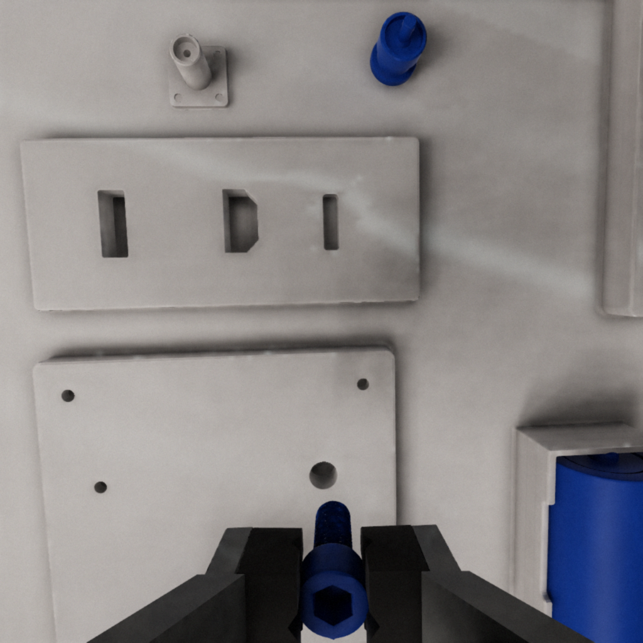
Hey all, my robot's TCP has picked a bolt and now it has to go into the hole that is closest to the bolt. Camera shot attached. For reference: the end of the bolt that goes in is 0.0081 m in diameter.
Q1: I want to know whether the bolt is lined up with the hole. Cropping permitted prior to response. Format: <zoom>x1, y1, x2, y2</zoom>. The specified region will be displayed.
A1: <zoom>180, 350, 450, 620</zoom>
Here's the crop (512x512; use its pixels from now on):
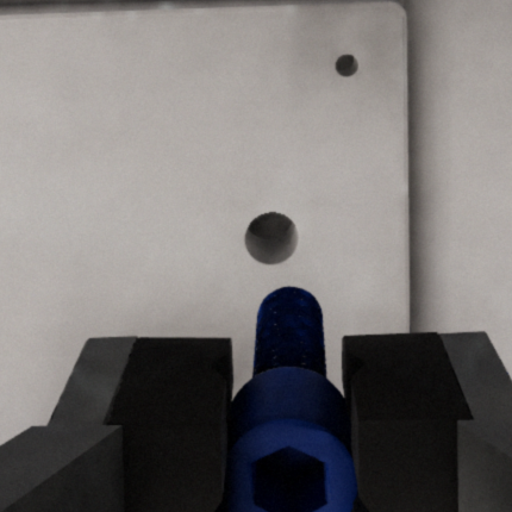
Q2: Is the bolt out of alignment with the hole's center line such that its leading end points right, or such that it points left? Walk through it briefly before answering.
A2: Leading end at (289, 315)
20 mm back along its center line: (289, 423)
If it were straight, that would be at (306, 423)
The difference has a component of 17.0 px left
At about 9.98 px/mm, that's 17.0 / 9.98 = 1.7 mm
Its rear end leans asin(1.7 / 20) = 5° that way, so its leading end points right
Answer: right
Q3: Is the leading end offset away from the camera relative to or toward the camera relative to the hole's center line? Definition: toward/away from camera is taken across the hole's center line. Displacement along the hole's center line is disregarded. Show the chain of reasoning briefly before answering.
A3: Leading end at (289, 315), hole at (272, 238)
Gap along the axis ≈ 34.9 mm
Pushed straight in, it lands at (272, 202)
Its miss has a component of 36.2 px toward the camera
Scale that way ≈ 5.72 px/mm
Offset = 36.2 / 5.72 = 6.3 mm
Answer: toward
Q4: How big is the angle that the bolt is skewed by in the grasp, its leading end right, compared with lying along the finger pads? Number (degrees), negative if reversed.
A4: 1
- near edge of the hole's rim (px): (268, 213)
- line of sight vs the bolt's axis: 29 degrees
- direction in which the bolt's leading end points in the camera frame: [0.03, -0.09, 1.00]
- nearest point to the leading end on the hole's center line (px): (289, 363)
